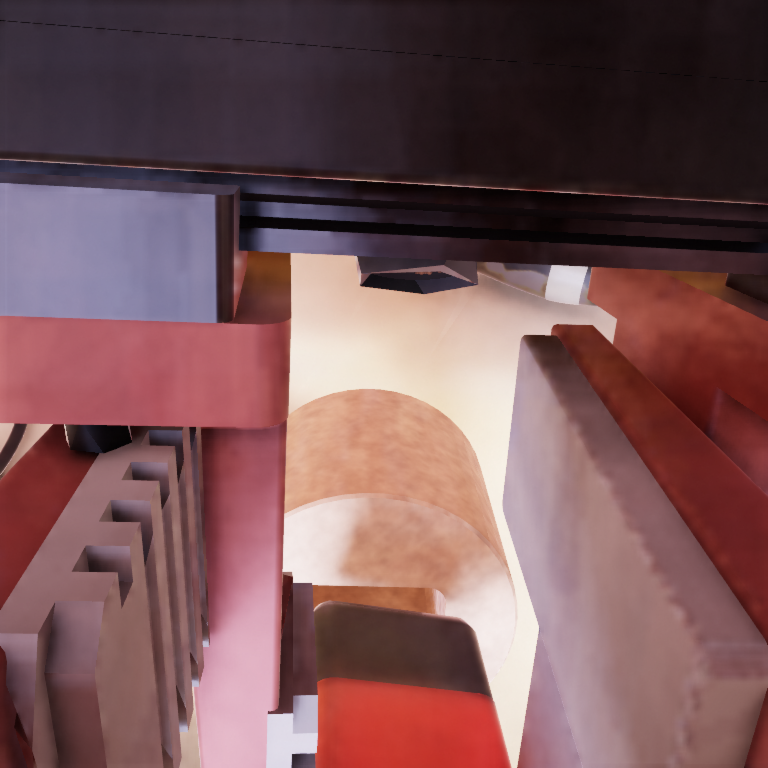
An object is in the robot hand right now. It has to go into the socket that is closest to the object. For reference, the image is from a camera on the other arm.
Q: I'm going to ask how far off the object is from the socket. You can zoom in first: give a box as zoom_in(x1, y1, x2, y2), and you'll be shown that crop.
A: zoom_in(230, 400, 590, 760)
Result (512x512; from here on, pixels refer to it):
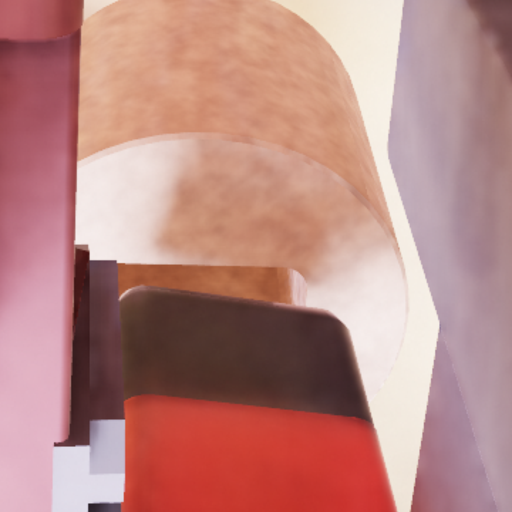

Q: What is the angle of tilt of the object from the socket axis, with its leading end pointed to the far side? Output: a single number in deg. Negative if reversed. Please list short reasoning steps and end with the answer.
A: Leading end at (218, 340)
10 mm back along its center line: (228, 417)
If it were straight, that would be at (221, 411)
The difference has a component of 6.6 px to the far side
At about 7.91 px/mm, that's 6.6 / 7.91 = 0.8 mm
Its tail end leans asin(0.8 / 10) = 5° that way, so its leading end points to the near side
Answer: -5

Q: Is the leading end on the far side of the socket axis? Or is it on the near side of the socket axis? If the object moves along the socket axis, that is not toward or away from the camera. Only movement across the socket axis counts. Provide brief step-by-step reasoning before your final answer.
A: Leading end at (218, 340), socket at (196, 320)
Gap along the axis ≈ 14.3 mm
Pushed straight in, it lands at (215, 257)
Its miss has a component of 63.0 px to the near side
Scale that way ≈ 6.86 px/mm
Offset = 63.0 / 6.86 = 9.2 mm
Answer: Near side

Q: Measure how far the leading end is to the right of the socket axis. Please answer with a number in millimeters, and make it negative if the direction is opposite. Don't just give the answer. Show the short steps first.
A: Leading end at (218, 340), socket at (196, 320)
Gap along the axis ≈ 14.3 mm
Pushed straight in, it lands at (215, 257)
Its miss has a component of 20.4 px right
Scale that way ≈ 8.44 px/mm
Offset = 20.4 / 8.44 = 2.4 mm
Answer: 2.4

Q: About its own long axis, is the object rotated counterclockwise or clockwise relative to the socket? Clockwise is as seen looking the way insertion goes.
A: Clockwise

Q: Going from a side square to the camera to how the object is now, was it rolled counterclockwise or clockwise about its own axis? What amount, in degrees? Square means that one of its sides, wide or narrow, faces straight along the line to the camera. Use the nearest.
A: Clockwise, 20°

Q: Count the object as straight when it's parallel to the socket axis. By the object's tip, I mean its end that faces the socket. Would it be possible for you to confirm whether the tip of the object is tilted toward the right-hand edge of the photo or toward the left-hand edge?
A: It is tilted toward the left-hand edge.
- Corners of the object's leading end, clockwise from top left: (121, 274), (346, 304), (306, 401), (91, 376)
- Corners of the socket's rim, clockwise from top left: (88, 262), (309, 267), (298, 375), (87, 371)
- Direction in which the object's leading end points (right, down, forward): [-0.10, -0.46, 0.88]
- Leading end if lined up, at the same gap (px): (197, 408)
